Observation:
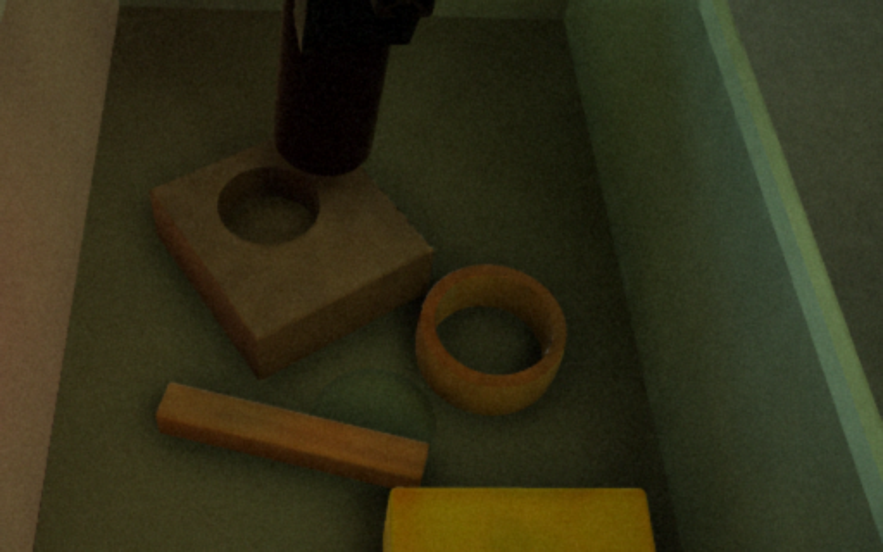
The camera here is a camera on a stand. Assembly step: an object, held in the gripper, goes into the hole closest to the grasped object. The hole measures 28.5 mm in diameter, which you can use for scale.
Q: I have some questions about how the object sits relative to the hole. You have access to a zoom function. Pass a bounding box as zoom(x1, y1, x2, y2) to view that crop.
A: zoom(200, 30, 510, 340)
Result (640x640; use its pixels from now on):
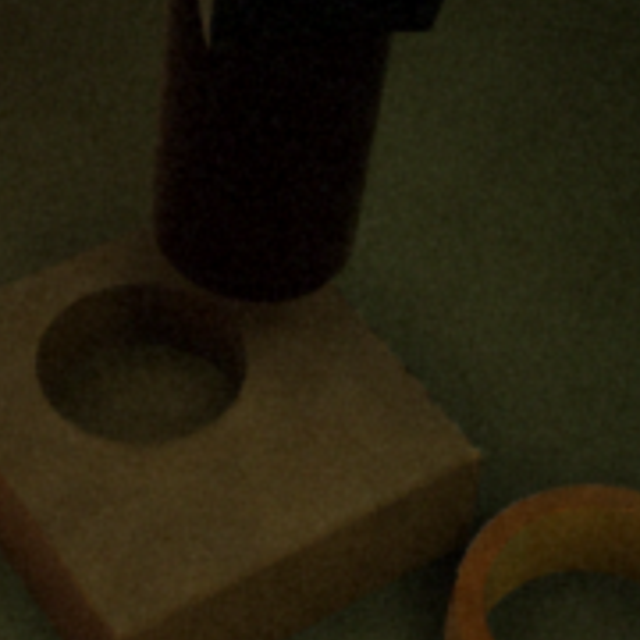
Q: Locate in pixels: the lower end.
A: [253, 227]
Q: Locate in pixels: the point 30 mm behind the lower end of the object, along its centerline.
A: [275, 58]
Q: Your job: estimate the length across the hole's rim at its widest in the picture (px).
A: 212 px
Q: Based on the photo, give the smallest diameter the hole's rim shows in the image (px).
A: 160 px
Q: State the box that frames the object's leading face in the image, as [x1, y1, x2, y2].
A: [150, 153, 355, 304]
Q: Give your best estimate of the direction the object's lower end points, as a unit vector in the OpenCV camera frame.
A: [-0.18, 0.58, 0.80]
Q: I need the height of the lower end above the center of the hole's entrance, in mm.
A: 19 mm
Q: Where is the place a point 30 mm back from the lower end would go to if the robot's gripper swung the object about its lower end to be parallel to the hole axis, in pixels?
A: [257, 55]
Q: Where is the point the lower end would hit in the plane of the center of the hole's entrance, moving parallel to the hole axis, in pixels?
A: [251, 320]
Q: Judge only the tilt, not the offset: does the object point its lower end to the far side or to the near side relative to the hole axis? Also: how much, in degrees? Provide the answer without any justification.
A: far side, 0.7 degrees
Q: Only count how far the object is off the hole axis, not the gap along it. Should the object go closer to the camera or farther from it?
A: Closer
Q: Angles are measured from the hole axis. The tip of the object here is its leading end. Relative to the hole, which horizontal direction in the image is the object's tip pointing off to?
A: Left
